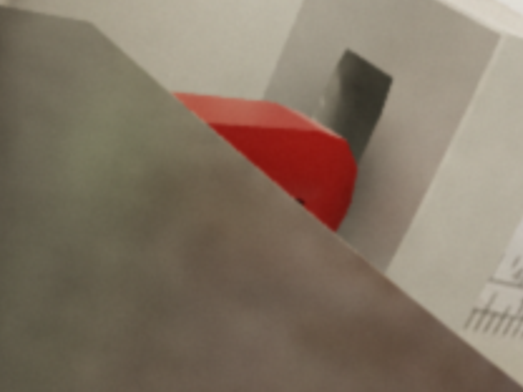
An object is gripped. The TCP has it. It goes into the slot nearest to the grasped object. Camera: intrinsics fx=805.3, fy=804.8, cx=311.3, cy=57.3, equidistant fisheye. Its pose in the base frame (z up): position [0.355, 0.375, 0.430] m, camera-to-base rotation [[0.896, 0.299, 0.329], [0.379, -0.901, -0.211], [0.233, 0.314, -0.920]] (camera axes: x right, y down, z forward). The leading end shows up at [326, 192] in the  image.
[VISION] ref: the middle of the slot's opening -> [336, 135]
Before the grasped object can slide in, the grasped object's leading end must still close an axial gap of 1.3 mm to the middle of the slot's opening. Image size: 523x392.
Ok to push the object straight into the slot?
Not yet. Turn the object 4° clockwise, as seen from its back end. Shift the object 6.9 mm up in the image. Then guide it straight in.

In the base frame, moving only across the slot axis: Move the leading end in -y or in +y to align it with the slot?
+y

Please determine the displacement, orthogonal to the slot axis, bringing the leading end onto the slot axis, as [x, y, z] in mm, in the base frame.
[-1.5, 6.1, -2.9]

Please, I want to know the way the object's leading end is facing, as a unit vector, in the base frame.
[0.88, 0.00, -0.48]

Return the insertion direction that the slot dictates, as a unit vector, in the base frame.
[0.89, 0.00, -0.46]
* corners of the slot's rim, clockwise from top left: [343, 45], [396, 80], [329, 225], [283, 184]
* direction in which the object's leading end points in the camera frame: [0.67, 0.11, 0.73]
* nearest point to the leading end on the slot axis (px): [329, 135]
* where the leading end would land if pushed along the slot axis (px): [334, 192]
